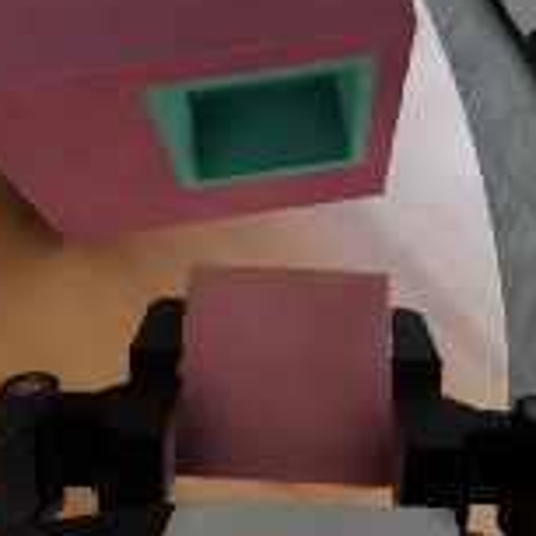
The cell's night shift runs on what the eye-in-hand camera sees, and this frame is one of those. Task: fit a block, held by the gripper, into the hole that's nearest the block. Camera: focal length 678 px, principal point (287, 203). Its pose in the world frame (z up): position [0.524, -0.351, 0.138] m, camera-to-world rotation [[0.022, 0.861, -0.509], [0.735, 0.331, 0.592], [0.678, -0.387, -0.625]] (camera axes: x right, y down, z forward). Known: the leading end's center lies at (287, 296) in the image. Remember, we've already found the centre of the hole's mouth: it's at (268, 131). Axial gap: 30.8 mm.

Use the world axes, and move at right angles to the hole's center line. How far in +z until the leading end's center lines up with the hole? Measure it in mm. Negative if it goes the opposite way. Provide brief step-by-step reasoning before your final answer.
Move right ≈ 0.8 mm, along [-0.11, 0.69, 0.72]
Move away from the camera ≈ -2.9 mm, along [-0.11, 0.71, -0.70]
z: 0.8 × 0.72 + -2.9 × -0.7 = 2.6 mm
Answer: +2.6
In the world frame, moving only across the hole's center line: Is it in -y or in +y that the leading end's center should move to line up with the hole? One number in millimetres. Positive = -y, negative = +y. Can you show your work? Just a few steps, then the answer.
Move right ≈ 0.8 mm, along [-0.11, 0.69, 0.72]
Move away from the camera ≈ -2.9 mm, along [-0.11, 0.71, -0.70]
y: 0.8 × 0.69 + -2.9 × 0.71 = -1.5 mm
Answer: +1.5
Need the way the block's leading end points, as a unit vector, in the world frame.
[-0.99, -0.02, 0.12]
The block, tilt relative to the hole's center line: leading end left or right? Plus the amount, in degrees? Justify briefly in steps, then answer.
Leading end at (287, 296)
20 mm back along its center line: (281, 418)
If it were straight, that would be at (305, 417)
The difference has a component of 23.1 px left
At about 6.35 px/mm, that's 23.1 / 6.35 = 3.6 mm
Its back end leans asin(3.6 / 20) = 10° that way, so its leading end points right
Answer: 10 degrees right
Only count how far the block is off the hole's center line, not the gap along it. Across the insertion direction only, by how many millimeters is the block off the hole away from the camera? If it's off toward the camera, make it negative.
+2.9 mm
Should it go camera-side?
Yes.
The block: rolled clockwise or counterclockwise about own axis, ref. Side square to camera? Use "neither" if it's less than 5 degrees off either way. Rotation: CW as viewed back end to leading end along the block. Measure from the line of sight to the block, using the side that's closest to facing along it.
neither
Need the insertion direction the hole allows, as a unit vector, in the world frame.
[-0.99, -0.16, 0.00]
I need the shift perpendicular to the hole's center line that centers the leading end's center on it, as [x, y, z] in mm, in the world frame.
[0.2, -1.5, 2.6]
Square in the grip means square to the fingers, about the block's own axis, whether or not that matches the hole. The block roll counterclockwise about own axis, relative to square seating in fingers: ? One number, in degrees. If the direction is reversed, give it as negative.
0
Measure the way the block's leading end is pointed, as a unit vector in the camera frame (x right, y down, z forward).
[0.04, -0.91, 0.42]
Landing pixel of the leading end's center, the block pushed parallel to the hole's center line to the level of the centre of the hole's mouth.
(264, 139)
